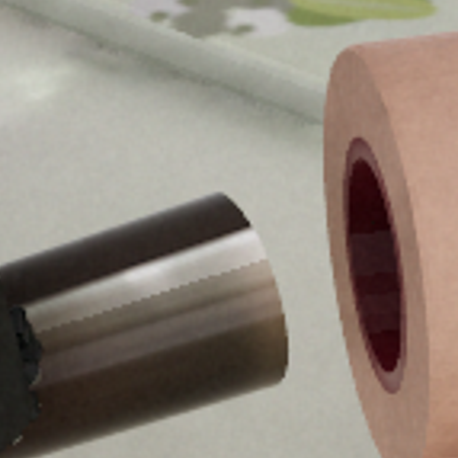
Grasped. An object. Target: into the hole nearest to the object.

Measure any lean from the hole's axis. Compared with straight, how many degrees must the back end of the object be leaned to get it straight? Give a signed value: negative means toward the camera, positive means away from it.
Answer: +8°
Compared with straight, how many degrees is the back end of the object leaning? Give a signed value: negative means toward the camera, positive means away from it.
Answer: -8°
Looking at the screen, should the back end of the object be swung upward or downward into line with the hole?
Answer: upward
